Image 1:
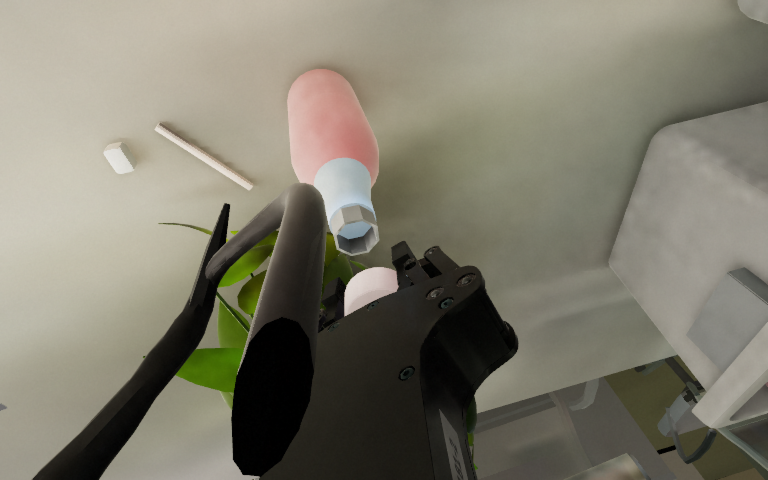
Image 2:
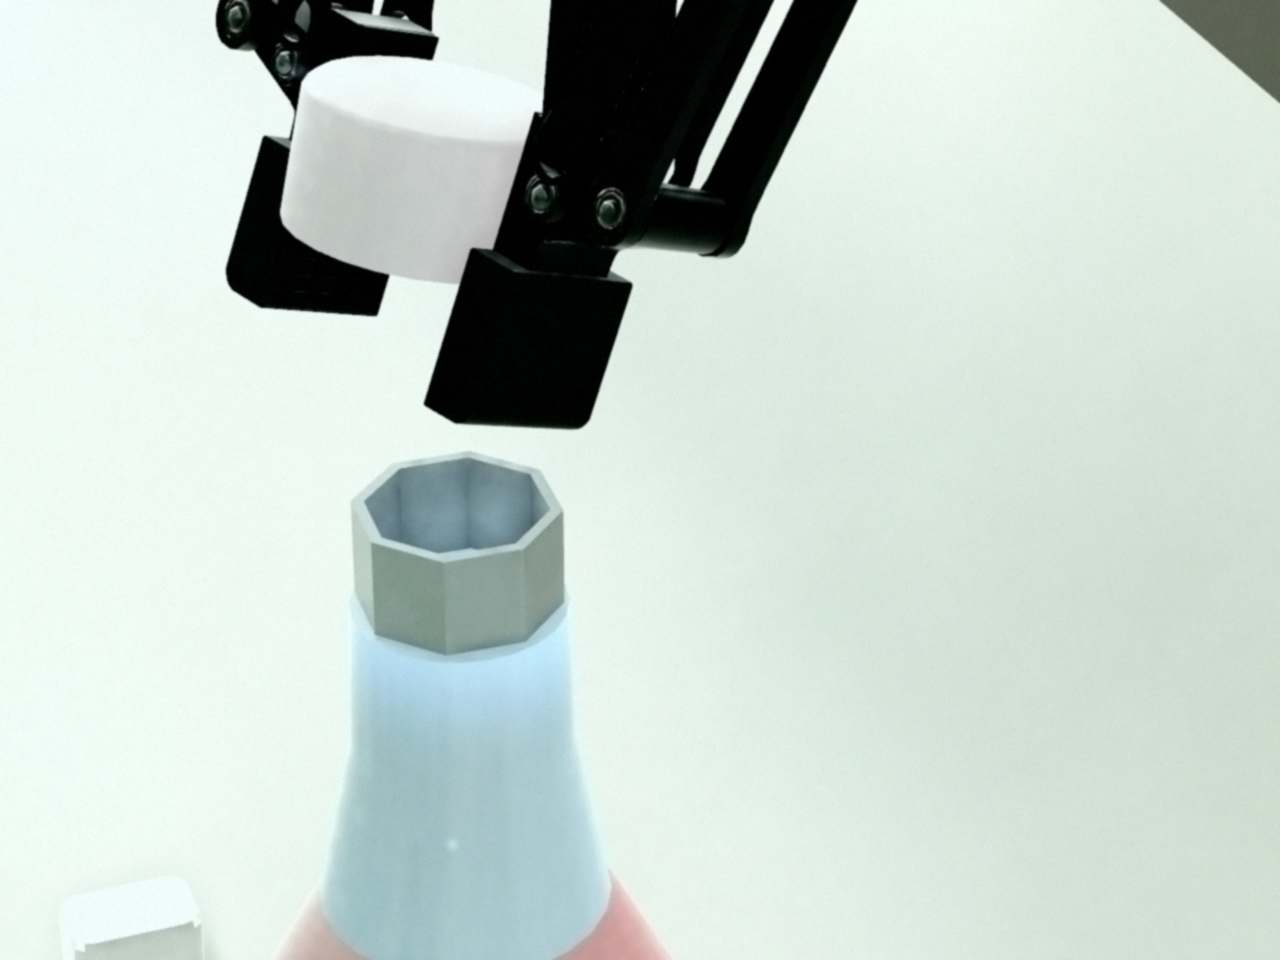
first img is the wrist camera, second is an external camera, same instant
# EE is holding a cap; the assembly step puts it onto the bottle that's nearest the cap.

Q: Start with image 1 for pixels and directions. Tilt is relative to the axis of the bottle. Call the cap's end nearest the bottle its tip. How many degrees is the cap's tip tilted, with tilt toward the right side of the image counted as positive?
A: 4.9°
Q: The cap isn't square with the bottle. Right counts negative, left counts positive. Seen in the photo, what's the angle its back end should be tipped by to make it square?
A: -4.9°
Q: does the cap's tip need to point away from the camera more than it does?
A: no
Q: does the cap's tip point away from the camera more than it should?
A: yes
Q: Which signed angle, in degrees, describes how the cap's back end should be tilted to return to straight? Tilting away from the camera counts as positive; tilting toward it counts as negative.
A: +13.4°
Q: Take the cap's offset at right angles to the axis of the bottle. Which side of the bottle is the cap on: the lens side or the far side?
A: the far side
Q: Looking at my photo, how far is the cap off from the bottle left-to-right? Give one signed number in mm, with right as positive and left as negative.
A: +2.4 mm
